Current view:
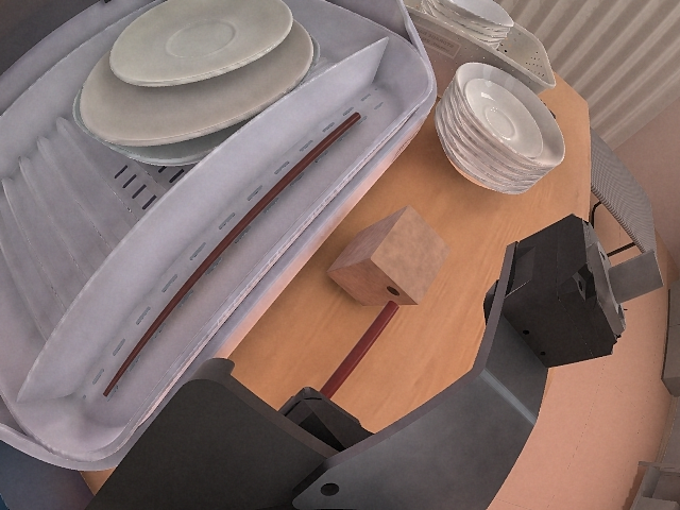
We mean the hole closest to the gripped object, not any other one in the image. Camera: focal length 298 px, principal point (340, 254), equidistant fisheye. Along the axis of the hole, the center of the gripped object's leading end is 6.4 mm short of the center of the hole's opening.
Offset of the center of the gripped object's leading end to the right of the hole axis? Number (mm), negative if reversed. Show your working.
Leading end at (394, 304), hole at (393, 291)
Gap along the axis ≈ 6.4 mm
Pushed straight in, it lands at (400, 294)
Its miss has a component of 8.0 px right
Scale that way ≈ 1.95 px/mm
Offset = 8.0 / 1.95 = 4.1 mm
Answer: 4.1
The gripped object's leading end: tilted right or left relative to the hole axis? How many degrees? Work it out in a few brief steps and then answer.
Leading end at (394, 304)
50 mm back along its center line: (332, 385)
If it were straight, that would be at (334, 388)
The difference has a component of 3.6 px left
At about 2.16 px/mm, that's 3.6 / 2.16 = 1.7 mm
Its rear end leans asin(1.7 / 50) = 2° that way, so its leading end points right
Answer: 2° right
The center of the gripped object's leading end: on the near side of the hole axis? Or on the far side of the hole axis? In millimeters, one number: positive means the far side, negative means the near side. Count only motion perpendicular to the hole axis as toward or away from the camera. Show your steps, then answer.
Leading end at (394, 304), hole at (393, 291)
Gap along the axis ≈ 6.4 mm
Pushed straight in, it lands at (400, 294)
Its miss has a component of 1.4 px to the near side
Scale that way ≈ 0.72 px/mm
Offset = 1.4 / 0.72 = 1.9 mm
Answer: -1.9
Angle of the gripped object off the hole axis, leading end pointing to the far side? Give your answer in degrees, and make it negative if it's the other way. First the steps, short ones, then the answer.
If it were straight, the gripped object would be seen about 71° from end-on
It's seen about 71° from end-on
Its rear end leans 71 - 71 = 0°
Answer: 0
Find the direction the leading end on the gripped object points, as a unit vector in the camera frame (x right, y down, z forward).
[0.61, -0.72, 0.34]
